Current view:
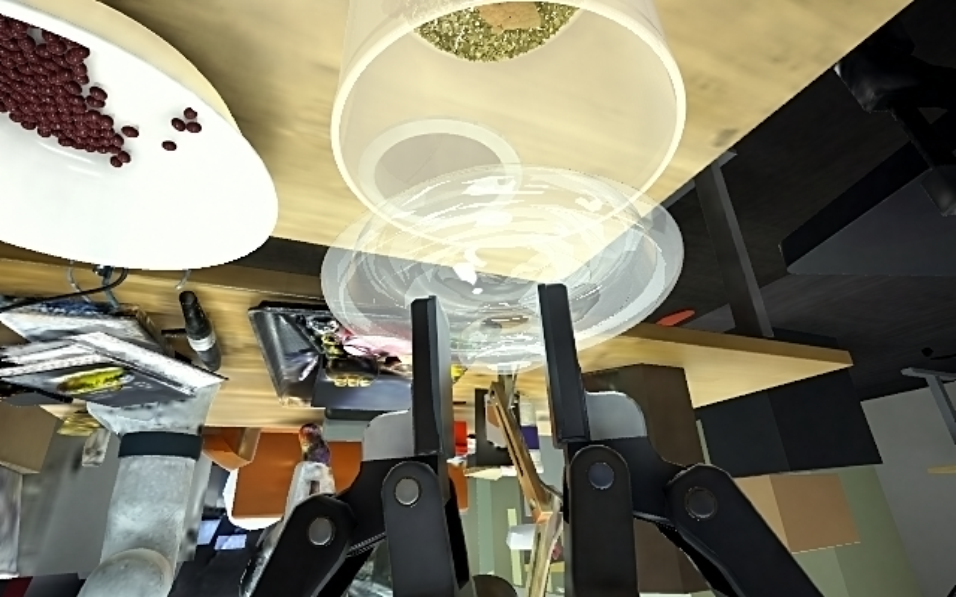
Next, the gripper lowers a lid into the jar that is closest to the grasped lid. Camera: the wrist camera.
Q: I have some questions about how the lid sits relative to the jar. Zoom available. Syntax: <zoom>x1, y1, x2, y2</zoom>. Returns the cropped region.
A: <zoom>220, 0, 810, 590</zoom>
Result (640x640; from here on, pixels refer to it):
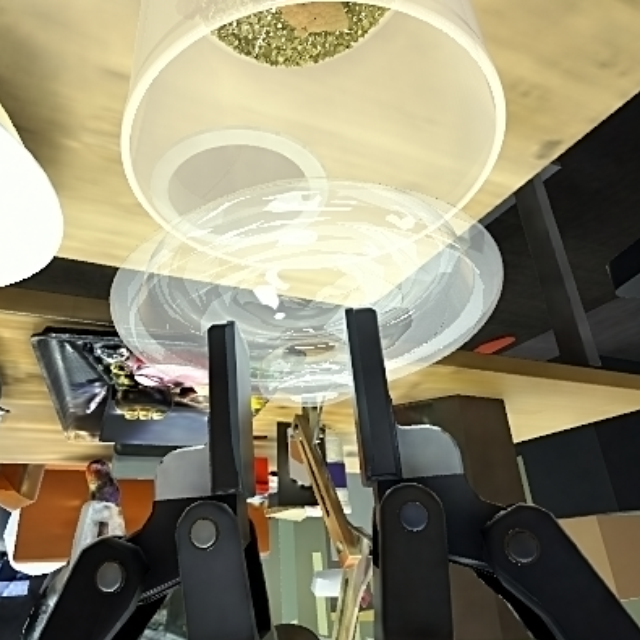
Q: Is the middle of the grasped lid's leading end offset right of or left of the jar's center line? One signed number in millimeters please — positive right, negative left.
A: -4.2
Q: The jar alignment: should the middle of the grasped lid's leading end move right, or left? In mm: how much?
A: 4.2 mm right
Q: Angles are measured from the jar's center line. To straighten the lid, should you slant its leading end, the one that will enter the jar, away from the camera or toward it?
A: toward
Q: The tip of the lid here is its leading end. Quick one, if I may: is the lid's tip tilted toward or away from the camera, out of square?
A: Away
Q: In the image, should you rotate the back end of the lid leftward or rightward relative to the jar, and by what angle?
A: Leftward, 2°
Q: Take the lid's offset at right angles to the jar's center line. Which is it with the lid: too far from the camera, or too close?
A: Too far from the camera, 17.7 mm.
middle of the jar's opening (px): (311, 174)
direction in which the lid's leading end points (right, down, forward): [-0.06, -0.87, 0.48]
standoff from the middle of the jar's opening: 19.4 mm
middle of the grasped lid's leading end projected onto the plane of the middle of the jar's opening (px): (298, 219)
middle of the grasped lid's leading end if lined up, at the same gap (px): (317, 242)
